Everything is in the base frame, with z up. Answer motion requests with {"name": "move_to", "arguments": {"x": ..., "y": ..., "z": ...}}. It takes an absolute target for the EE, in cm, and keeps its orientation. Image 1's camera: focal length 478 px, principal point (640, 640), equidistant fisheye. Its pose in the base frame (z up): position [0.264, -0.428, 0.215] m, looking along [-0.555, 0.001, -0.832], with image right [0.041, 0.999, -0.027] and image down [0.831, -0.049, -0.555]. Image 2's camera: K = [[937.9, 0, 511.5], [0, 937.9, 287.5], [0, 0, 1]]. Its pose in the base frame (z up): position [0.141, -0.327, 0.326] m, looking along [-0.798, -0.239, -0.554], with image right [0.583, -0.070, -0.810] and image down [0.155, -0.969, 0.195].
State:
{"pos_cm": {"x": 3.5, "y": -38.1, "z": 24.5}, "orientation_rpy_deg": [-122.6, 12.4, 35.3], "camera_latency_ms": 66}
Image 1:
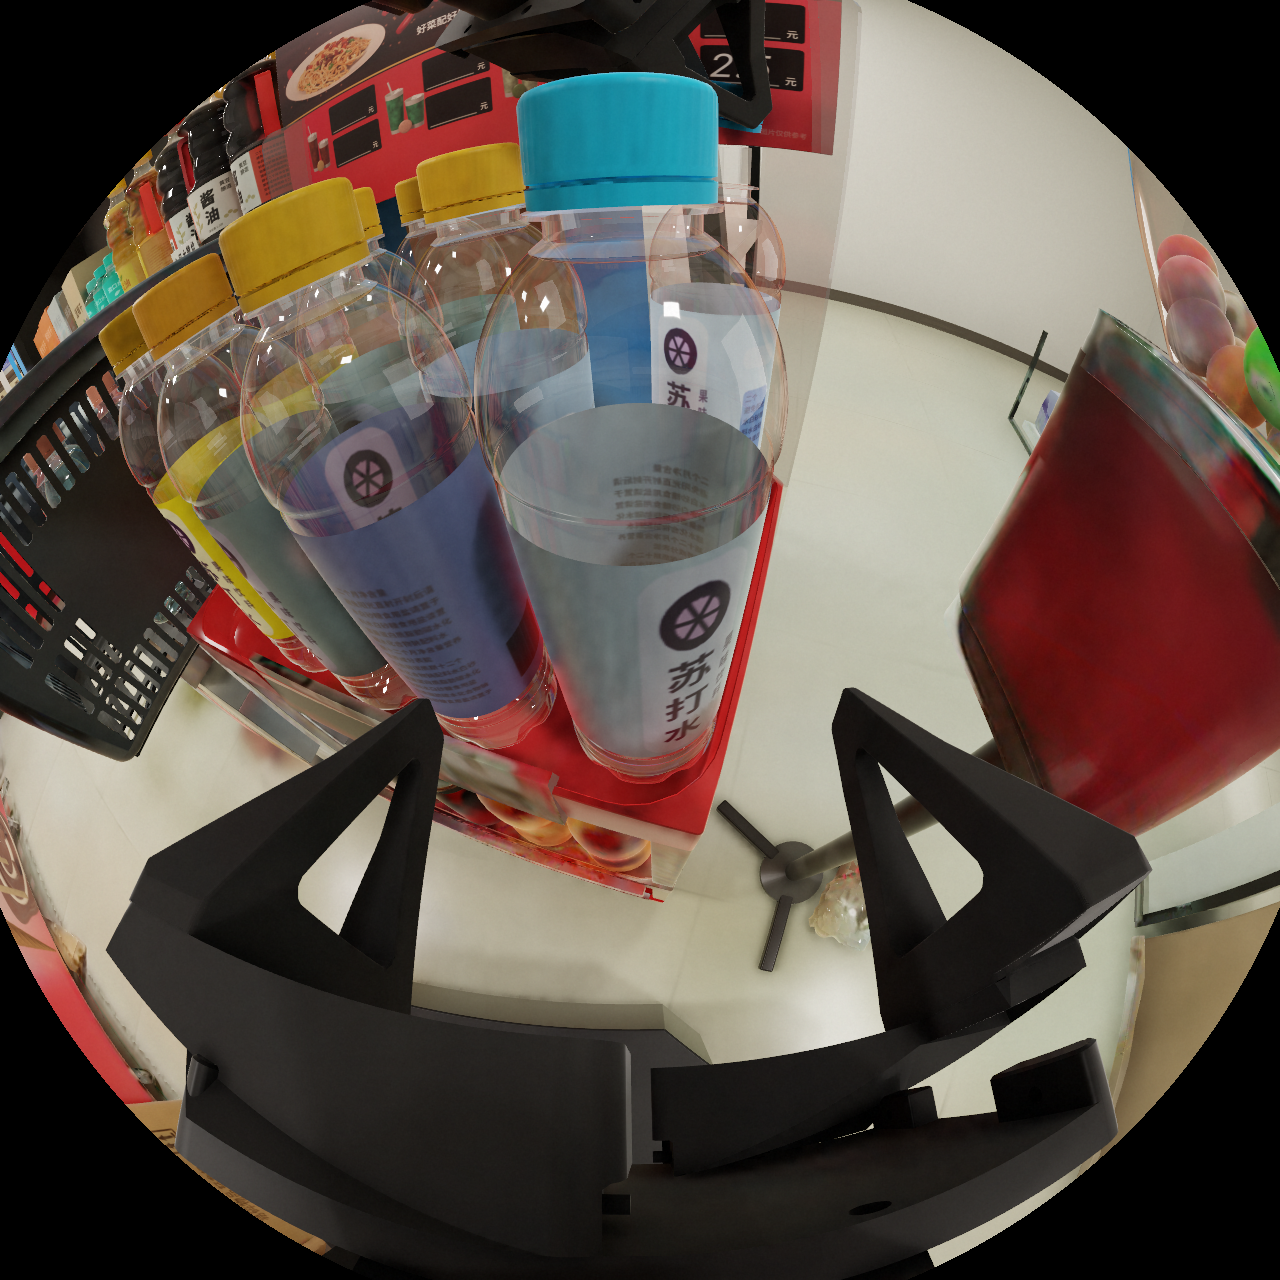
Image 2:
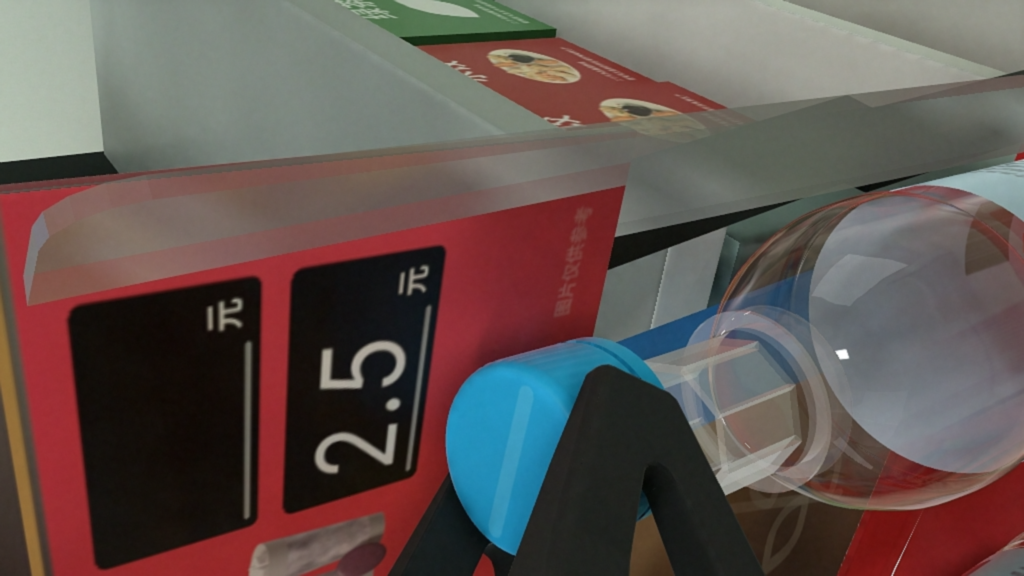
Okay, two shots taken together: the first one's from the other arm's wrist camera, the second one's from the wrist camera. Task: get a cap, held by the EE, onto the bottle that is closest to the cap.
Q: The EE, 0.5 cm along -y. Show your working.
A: Now at {"x": 3.5, "y": -38.1, "z": 24.5}
Move by {"x": 0.0, "y": -0.5, "z": 0.0}
x: 3.5 + 0.0 = 3.5
y: -38.1 - 0.5 = -38.6
z: 24.5 + 0.0 = 24.5
=> {"name": "move_to", "arguments": {"x": 3.5, "y": -38.6, "z": 24.5}}
